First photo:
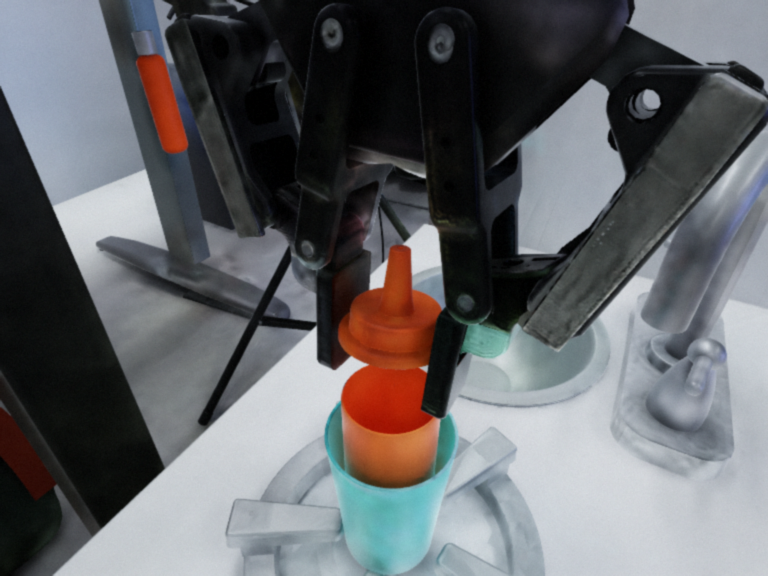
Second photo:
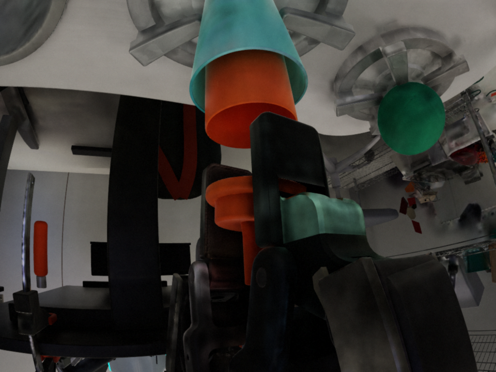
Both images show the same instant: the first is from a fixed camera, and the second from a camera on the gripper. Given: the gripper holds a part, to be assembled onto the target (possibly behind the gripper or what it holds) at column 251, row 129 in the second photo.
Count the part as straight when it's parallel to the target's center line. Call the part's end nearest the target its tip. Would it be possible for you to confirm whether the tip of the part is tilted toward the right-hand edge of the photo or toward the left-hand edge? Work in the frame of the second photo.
It is tilted toward the right-hand edge.
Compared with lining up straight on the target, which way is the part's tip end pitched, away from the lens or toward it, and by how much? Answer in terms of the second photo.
Away from the lens, 2.3°
